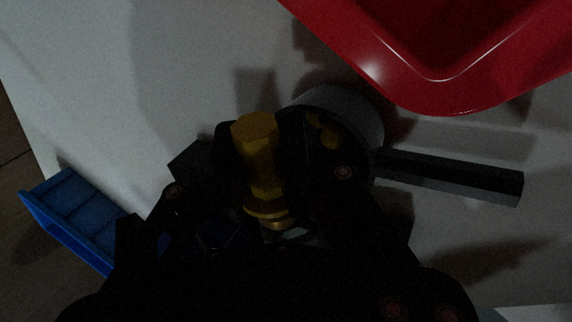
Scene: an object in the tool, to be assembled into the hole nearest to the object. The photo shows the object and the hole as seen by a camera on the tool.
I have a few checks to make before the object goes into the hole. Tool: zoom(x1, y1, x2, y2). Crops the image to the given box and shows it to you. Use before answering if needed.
zoom(130, 80, 370, 320)
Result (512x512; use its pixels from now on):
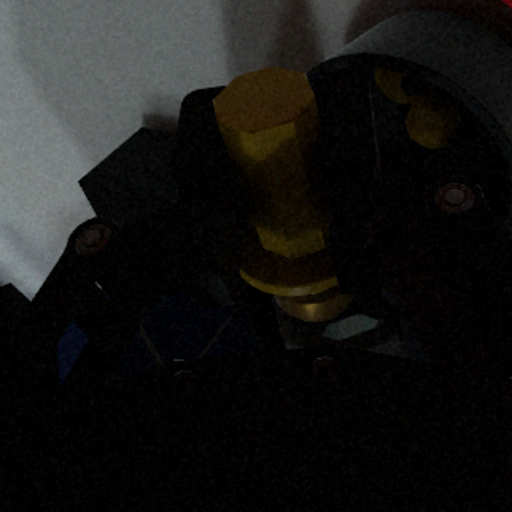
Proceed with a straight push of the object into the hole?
Not yet. Swing the object's rear end 6° further from the camera, pivoting on its leading end. Shift the object 4 mm to the right. Then slide it straight in.
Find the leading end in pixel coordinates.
[319, 291]
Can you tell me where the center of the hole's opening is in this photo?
[342, 296]
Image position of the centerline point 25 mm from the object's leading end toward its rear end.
[296, 213]
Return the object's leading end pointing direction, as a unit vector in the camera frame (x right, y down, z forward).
[0.15, 0.70, 0.70]
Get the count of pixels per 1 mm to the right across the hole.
4.7
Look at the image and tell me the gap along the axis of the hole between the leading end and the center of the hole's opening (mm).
4 mm
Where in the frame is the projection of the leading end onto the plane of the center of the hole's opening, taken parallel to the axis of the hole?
[322, 303]
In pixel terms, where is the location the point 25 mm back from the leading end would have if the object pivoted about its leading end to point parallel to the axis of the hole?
[294, 203]
